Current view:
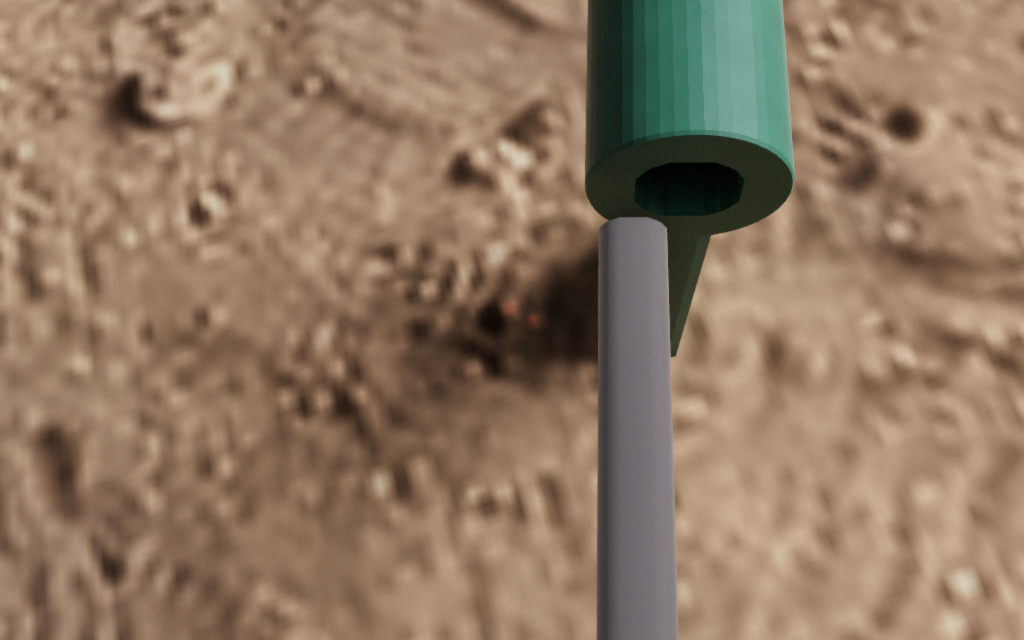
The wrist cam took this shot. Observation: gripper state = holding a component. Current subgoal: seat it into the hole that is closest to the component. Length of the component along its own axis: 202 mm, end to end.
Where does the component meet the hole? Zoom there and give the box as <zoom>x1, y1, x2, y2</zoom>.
<zoom>430, 0, 880, 450</zoom>
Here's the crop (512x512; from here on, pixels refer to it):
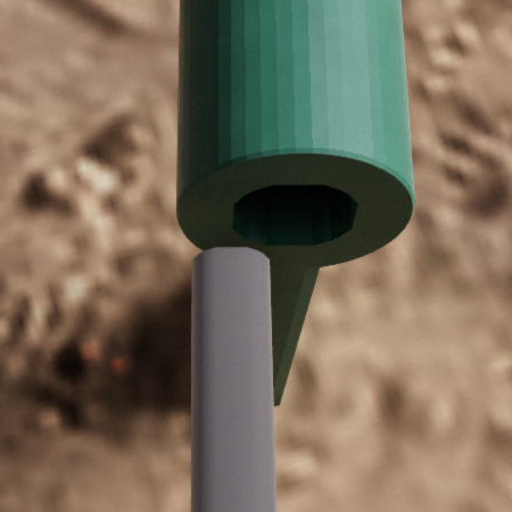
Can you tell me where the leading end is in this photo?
(230, 267)
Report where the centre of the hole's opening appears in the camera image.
(293, 216)
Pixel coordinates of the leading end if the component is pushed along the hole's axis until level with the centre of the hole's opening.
(230, 212)
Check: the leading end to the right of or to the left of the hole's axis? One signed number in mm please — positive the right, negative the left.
-7.8
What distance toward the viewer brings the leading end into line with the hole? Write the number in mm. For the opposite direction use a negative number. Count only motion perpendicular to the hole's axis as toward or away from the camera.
-1.5
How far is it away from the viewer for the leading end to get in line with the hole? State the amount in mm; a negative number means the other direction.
+1.5
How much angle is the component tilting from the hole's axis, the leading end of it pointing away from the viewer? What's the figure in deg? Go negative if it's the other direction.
+4
